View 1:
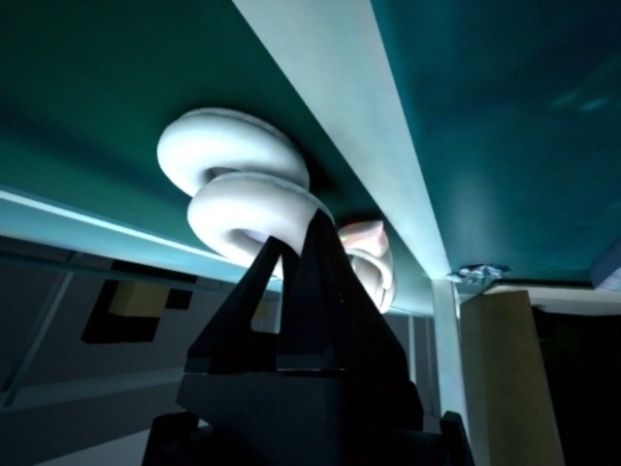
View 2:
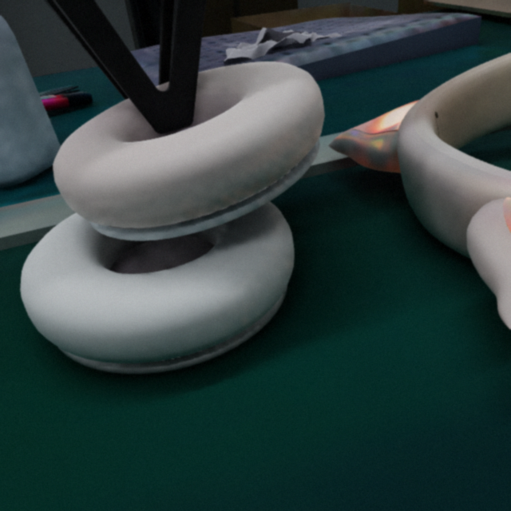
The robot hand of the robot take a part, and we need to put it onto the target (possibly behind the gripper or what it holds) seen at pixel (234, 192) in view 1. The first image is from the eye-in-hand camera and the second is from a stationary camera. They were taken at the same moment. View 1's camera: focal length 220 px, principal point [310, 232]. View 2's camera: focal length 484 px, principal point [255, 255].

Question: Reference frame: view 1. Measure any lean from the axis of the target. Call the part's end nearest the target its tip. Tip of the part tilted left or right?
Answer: Right
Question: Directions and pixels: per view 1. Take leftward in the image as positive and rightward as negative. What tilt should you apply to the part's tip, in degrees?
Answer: 7°
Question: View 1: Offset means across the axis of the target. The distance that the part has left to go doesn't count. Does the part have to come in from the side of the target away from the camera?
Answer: Yes
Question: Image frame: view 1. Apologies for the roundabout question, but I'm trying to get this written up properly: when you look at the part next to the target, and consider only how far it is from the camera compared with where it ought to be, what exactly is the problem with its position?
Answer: It's too far from the camera
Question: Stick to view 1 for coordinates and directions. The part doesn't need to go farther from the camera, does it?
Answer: No, it doesn't.
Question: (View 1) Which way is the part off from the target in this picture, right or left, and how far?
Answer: Right, 28 mm
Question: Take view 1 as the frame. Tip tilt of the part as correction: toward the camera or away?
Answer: As correction, the tip should be tilted 7° toward the camera.
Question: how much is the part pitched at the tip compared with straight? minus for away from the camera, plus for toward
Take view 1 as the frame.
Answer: -7°
